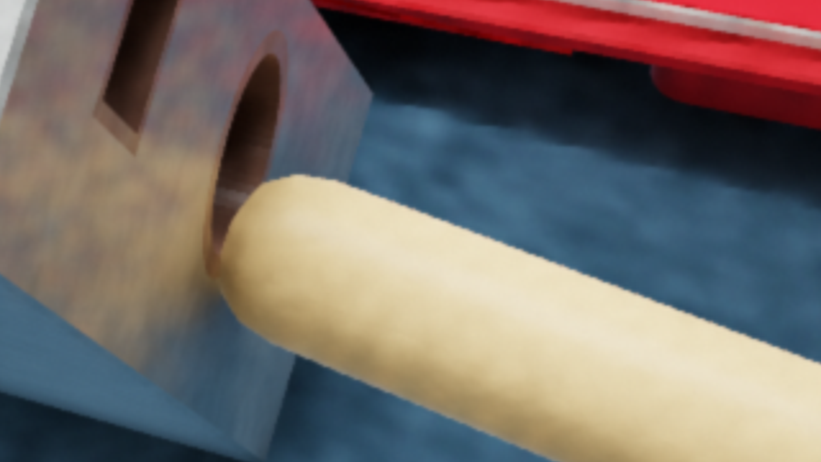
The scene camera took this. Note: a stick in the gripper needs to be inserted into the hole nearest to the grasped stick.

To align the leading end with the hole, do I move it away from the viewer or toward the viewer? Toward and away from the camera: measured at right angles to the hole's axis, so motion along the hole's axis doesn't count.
toward
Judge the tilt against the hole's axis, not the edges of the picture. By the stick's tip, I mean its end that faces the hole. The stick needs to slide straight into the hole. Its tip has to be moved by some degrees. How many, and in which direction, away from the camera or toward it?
4.0 degrees, toward the camera.
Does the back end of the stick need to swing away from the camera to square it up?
Yes
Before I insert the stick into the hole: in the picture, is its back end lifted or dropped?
Dropped
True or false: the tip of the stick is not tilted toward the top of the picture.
False
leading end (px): [233, 234]
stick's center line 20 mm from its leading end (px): [473, 329]
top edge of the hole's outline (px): [273, 53]
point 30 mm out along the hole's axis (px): [631, 256]
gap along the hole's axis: 0.1 mm
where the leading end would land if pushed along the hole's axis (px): [232, 233]
